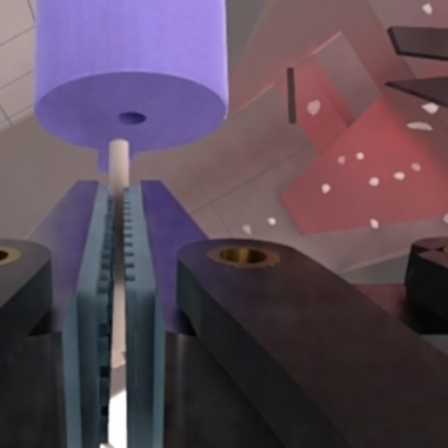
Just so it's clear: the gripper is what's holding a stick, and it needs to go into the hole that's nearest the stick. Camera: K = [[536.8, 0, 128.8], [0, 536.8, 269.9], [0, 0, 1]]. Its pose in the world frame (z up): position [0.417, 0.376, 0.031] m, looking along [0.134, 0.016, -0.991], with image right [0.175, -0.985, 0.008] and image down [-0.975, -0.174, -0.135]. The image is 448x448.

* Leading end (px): (119, 140)
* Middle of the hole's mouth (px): (130, 118)
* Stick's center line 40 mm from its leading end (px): (119, 322)
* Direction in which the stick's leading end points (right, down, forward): [-0.01, -1.00, 0.04]

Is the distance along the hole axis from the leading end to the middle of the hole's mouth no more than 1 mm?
No
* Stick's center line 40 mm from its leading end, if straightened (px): (119, 323)

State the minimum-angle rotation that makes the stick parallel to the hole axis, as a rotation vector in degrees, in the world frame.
[-1, 5, 0]

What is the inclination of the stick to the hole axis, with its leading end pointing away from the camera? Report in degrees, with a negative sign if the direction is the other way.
-5

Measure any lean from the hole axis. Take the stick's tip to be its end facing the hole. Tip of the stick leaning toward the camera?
Yes

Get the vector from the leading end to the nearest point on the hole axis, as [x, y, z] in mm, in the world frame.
[0.5, -2.6, 0.0]

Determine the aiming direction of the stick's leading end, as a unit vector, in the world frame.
[0.98, 0.18, 0.10]
